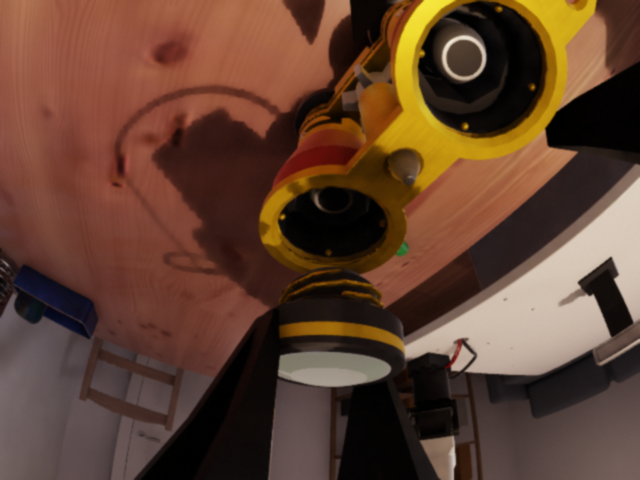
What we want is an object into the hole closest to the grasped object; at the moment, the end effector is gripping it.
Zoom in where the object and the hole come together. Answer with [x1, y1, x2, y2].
[200, 120, 480, 400]
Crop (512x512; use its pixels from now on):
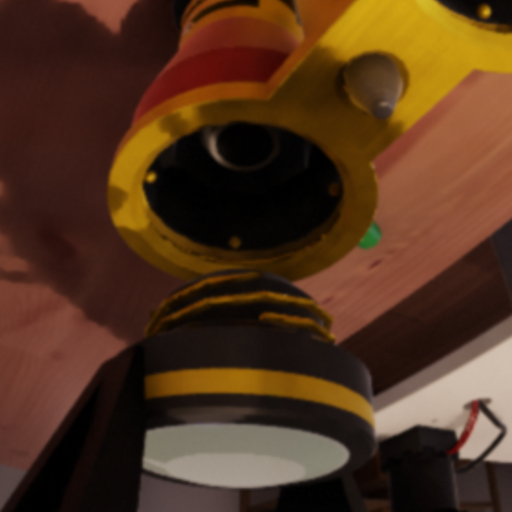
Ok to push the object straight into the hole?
Not yet. Move the object 21 mm to the near side. Then guide it straight in.
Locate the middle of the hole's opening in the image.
(242, 211)
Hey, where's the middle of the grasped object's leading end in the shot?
(241, 304)
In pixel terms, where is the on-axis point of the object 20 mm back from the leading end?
(238, 388)
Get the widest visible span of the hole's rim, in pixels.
221 px
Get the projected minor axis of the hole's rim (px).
152 px
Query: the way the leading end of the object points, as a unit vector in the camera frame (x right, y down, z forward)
[0.05, -0.74, 0.67]
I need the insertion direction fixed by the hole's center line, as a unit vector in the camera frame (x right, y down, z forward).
[0.03, -0.74, 0.67]
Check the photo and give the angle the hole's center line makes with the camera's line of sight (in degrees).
47°
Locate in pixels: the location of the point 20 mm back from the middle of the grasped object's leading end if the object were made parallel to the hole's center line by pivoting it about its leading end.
(240, 388)
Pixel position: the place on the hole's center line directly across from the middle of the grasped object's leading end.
(242, 243)
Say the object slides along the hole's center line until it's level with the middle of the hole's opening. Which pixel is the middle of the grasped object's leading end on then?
(241, 275)
